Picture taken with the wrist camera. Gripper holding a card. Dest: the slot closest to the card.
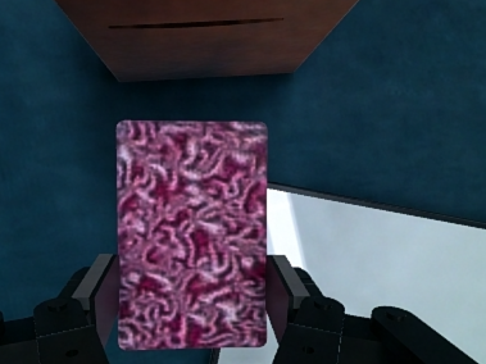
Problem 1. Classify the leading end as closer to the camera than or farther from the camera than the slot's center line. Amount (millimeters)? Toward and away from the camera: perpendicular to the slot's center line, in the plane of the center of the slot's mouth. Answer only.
farther, 10 mm
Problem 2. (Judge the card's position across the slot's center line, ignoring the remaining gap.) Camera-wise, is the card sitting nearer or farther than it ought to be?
farther
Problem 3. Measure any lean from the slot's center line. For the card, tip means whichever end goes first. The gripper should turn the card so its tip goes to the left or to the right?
So the tip goes to the left.
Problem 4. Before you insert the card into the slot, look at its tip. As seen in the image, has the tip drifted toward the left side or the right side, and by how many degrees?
The right side, 4 degrees
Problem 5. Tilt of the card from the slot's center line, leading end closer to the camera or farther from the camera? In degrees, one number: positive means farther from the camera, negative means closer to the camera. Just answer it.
4
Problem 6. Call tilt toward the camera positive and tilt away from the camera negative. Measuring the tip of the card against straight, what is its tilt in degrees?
-4°
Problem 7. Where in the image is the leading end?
(192, 121)
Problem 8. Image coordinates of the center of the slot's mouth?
(196, 24)
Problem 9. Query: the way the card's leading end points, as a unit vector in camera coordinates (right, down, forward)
[0.00, -1.00, -0.03]
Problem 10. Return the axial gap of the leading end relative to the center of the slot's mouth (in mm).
31 mm
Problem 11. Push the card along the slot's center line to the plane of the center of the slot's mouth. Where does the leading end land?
(186, 35)
